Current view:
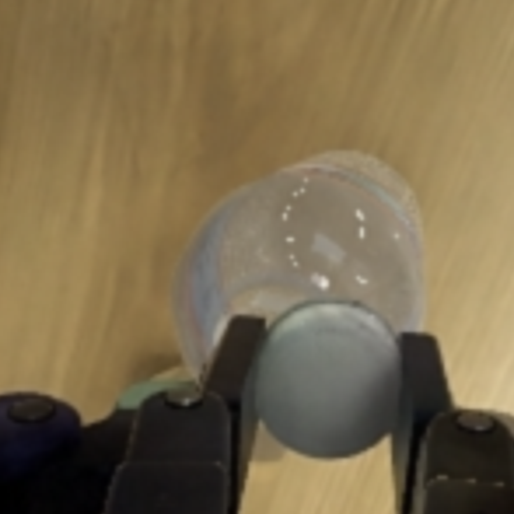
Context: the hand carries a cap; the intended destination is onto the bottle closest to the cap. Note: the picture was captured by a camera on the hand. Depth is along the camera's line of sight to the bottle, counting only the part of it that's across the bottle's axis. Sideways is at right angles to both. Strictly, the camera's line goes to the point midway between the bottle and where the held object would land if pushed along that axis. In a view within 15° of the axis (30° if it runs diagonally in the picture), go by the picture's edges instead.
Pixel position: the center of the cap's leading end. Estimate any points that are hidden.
x=330, y=369
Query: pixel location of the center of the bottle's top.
x=267, y=356
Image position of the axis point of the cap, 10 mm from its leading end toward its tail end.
x=329, y=387
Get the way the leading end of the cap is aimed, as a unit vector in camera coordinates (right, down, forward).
[-0.07, -0.31, 0.95]
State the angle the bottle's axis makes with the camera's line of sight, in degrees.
19.7
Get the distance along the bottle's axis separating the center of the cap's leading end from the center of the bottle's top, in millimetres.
6.3
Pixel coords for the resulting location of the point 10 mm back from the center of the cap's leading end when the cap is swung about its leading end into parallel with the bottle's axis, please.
x=324, y=386
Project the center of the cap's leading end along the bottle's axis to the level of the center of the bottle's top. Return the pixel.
x=333, y=359
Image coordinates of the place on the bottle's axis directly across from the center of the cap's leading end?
x=261, y=366
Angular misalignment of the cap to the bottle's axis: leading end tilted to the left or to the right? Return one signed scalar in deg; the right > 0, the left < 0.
-5.2
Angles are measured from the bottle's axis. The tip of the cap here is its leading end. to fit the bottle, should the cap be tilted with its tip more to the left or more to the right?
right
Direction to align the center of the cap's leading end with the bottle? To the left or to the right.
Left
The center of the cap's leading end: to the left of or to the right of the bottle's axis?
Right
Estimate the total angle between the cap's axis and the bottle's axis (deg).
5.3
